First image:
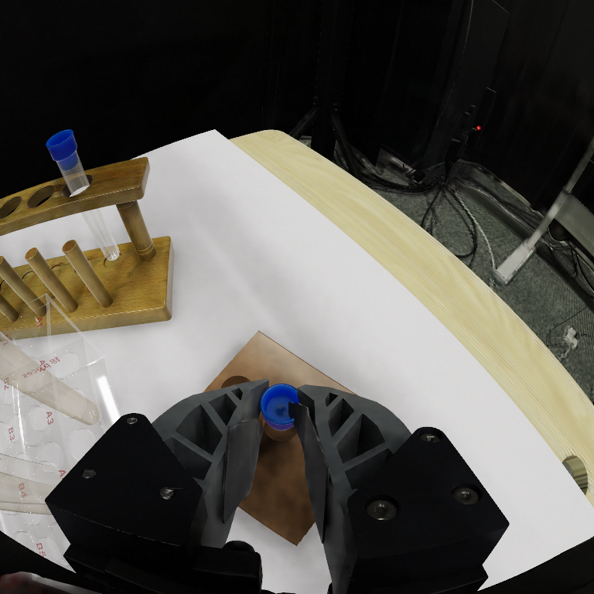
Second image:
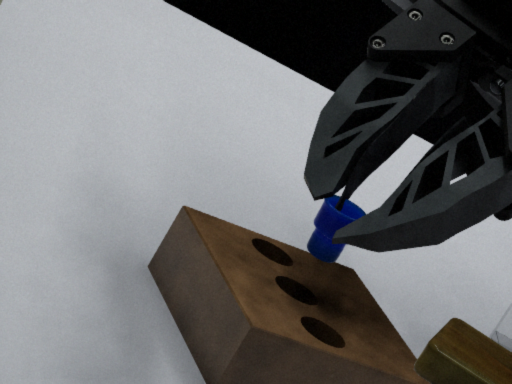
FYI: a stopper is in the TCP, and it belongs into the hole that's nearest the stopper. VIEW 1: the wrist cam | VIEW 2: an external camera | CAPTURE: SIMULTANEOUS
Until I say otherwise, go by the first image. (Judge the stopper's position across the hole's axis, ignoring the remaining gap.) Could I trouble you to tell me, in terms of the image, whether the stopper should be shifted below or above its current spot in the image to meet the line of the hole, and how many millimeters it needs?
Above, 1.0 mm

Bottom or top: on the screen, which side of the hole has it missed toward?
bottom

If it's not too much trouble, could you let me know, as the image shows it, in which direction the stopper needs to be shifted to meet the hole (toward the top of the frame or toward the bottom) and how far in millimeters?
Toward the top of the frame, 1.0 mm

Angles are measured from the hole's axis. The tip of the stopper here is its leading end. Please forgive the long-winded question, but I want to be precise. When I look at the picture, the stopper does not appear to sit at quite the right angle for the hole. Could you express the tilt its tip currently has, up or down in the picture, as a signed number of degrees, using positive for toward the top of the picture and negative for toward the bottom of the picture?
-5°
